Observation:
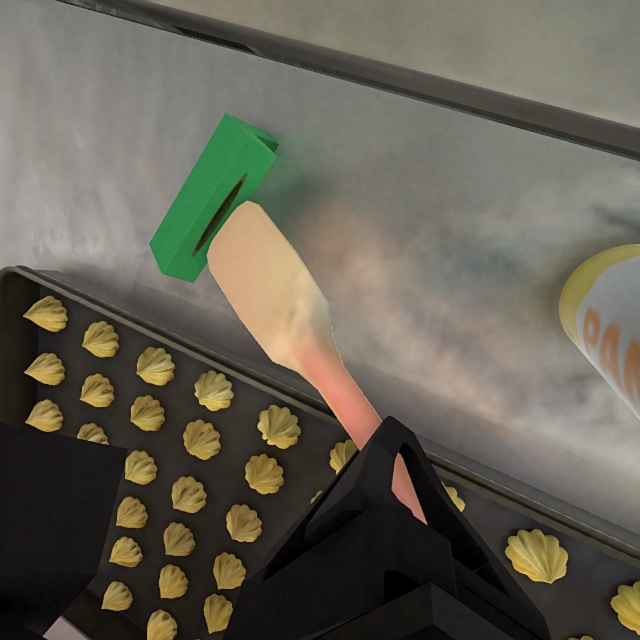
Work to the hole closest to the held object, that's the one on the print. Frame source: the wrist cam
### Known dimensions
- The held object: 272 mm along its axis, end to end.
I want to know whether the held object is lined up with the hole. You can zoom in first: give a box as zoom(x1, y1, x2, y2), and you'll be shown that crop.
zoom(130, 180, 480, 530)
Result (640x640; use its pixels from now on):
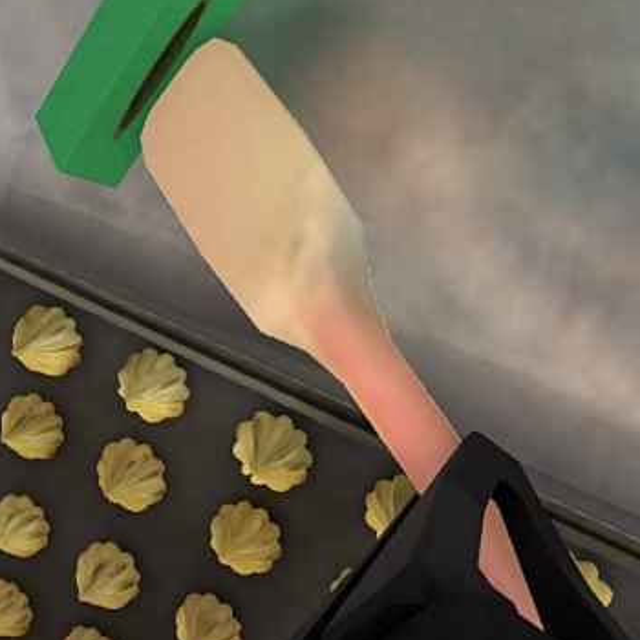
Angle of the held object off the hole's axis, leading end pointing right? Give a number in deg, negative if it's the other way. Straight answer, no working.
-1
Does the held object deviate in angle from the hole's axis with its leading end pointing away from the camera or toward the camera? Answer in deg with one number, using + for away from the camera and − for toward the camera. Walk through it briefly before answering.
If it were straight, the held object would be seen about 37° from end-on
It's seen about 47° from end-on
Its tail end leans 47 - 37 = 10° away from the camera, so its leading end points toward the camera
So: -10
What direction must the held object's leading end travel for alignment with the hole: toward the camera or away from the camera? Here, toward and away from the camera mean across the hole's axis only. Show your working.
Leading end at (171, 82), hole at (161, 67)
Gap along the axis ≈ 3.9 mm
Pushed straight in, it lands at (167, 76)
Its miss has a component of 10.8 px away from the camera
Scale that way ≈ 2.7 px/mm
Offset = 10.8 / 2.7 = 4.0 mm
So: toward
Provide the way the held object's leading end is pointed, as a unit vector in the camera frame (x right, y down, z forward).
[-0.54, -0.74, 0.40]
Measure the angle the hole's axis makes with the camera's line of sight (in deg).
35°
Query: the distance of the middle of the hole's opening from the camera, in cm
23.7 cm
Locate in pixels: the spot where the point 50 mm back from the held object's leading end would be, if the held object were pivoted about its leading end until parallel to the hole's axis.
(235, 176)
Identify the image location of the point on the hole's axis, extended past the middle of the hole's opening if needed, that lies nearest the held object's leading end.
(165, 73)
